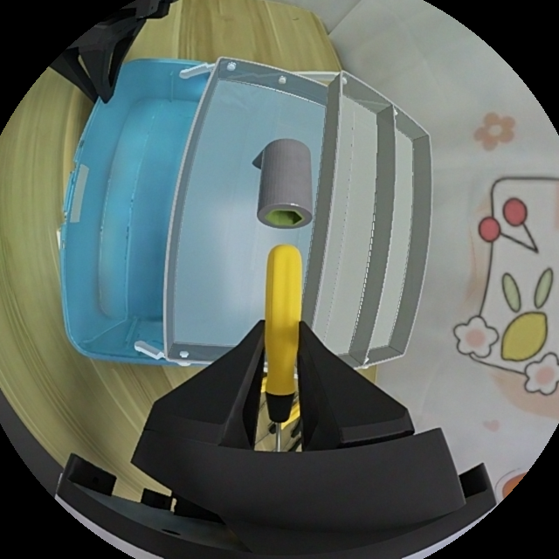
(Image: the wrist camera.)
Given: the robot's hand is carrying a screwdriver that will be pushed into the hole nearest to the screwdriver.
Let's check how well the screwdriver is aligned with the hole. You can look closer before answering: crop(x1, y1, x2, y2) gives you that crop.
crop(210, 190, 400, 380)
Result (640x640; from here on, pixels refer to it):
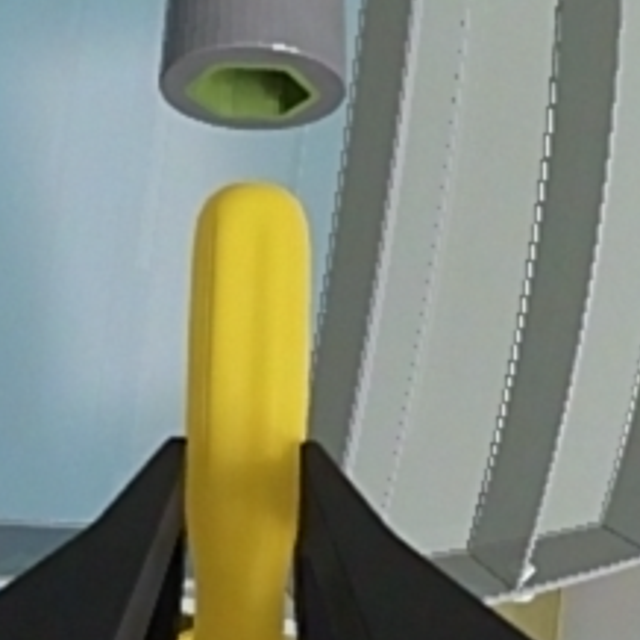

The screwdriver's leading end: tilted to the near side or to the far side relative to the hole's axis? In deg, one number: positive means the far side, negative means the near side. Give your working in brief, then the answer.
If it were straight, the screwdriver would be seen about 71° from end-on
It's seen about 73° from end-on
Its tail end leans 73 - 71 = 2° to the far side, so its leading end points to the near side
So: -2
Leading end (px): (252, 188)
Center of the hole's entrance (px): (252, 93)
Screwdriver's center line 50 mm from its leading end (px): (242, 508)
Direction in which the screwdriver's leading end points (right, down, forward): [0.03, -0.99, 0.15]
